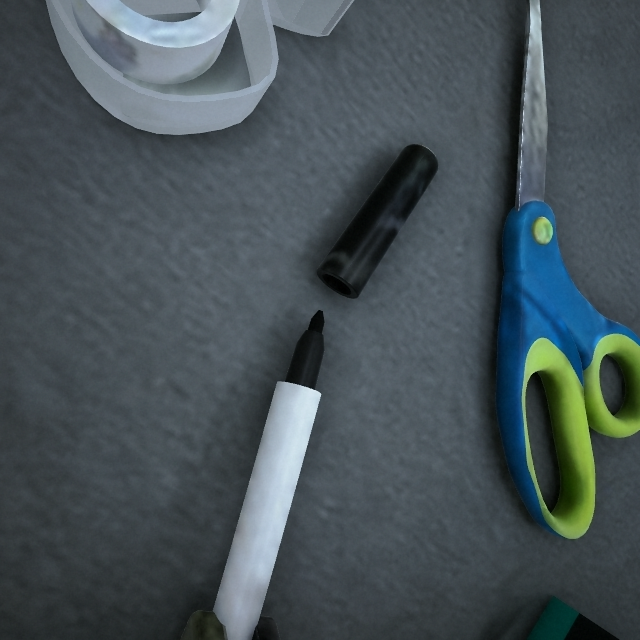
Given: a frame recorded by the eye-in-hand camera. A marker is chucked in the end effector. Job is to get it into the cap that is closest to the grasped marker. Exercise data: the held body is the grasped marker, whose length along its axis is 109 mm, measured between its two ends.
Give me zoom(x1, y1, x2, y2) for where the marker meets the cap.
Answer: zoom(230, 240, 390, 400)
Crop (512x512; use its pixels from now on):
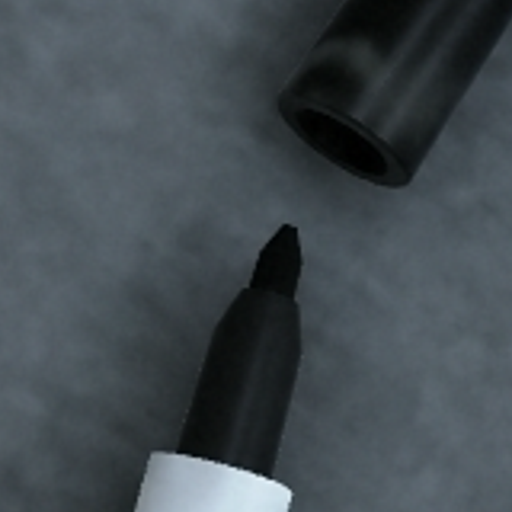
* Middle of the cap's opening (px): (341,143)
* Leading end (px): (289,227)
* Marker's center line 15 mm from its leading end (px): (246,386)
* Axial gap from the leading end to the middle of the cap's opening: 9.7 mm
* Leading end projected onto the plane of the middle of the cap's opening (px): (347,140)
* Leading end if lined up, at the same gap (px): (284,229)
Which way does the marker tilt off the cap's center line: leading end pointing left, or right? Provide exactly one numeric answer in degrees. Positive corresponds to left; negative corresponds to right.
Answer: 17
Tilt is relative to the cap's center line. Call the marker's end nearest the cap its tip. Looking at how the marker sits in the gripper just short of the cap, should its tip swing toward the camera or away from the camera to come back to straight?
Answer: Its tip should swing 5° toward the camera.
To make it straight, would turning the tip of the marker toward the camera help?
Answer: Yes
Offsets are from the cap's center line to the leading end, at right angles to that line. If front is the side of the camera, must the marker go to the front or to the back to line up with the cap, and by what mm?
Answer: To the back, 1.9 mm.
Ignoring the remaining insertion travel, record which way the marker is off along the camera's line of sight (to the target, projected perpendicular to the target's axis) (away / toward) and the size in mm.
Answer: Toward, 1.9 mm
